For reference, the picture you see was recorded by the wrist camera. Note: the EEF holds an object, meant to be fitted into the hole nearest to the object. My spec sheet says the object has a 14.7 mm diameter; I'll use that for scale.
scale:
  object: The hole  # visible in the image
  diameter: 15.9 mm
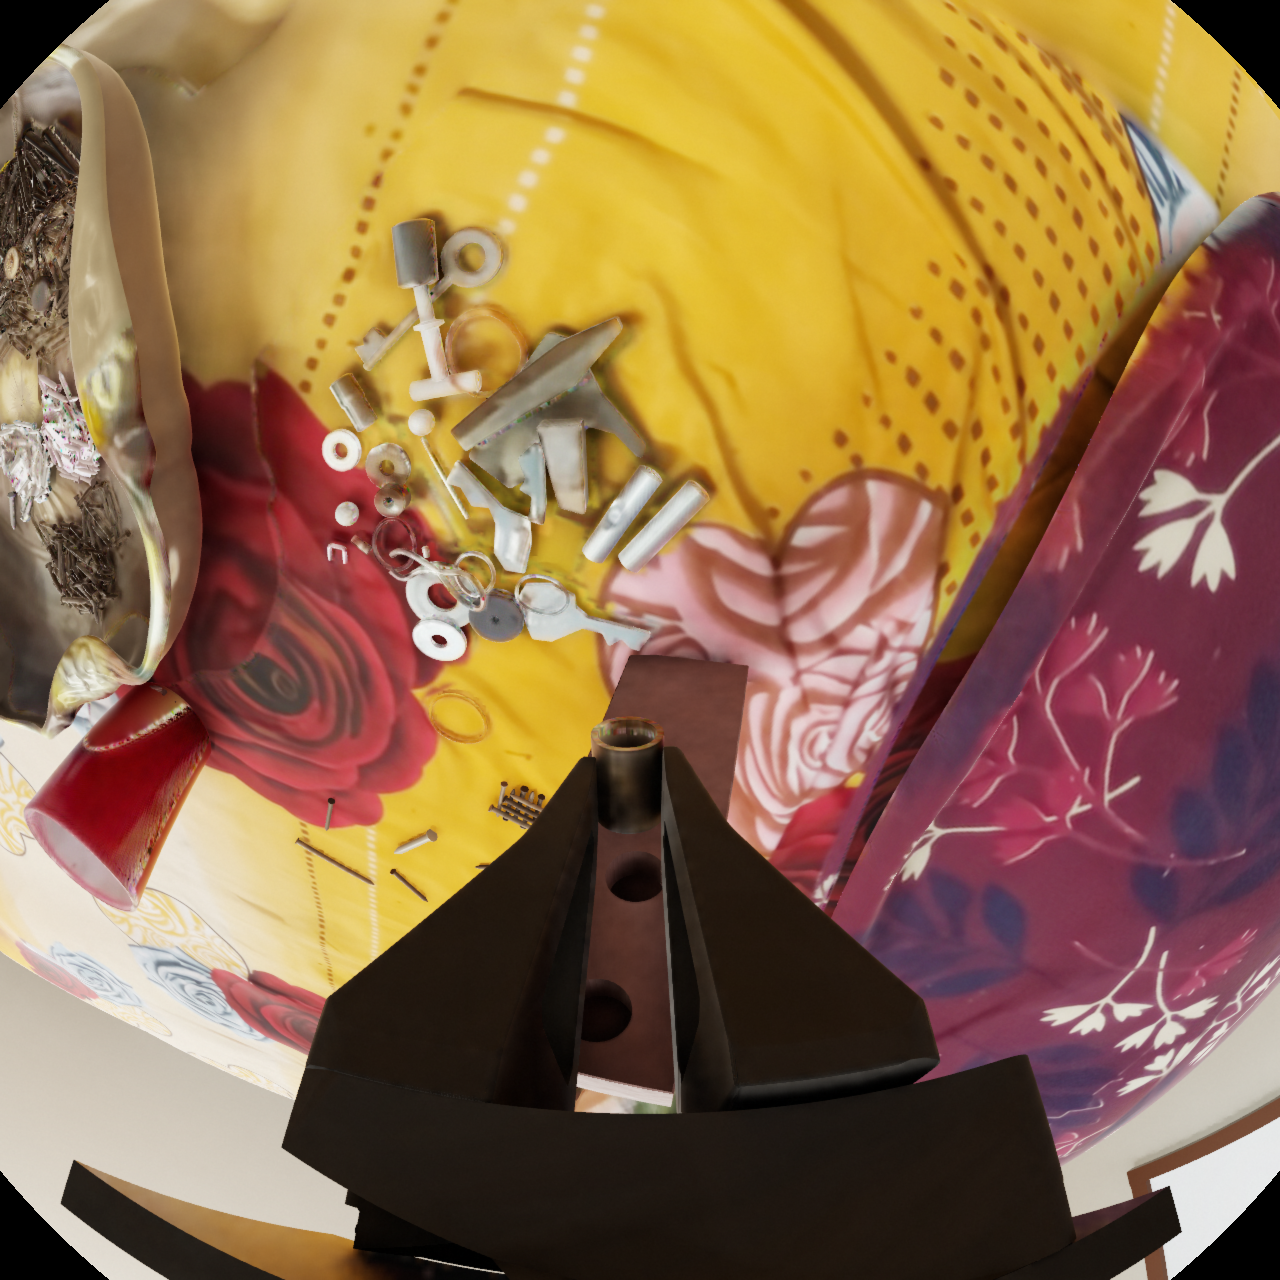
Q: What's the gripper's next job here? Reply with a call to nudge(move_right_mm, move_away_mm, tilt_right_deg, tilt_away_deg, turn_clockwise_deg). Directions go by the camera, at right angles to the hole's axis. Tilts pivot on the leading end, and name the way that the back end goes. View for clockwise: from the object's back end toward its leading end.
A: nudge(0.6, 2.6, -1, -15, 0)
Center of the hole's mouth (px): (636, 875)
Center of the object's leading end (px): (630, 813)
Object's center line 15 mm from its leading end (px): (628, 754)
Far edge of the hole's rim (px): (634, 851)
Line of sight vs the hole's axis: 32 degrees
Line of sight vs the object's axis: 54 degrees
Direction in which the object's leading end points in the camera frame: [0.02, 0.95, 0.33]
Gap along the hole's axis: 30.2 mm
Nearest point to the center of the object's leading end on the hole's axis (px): (632, 803)
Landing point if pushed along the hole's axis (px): (634, 884)
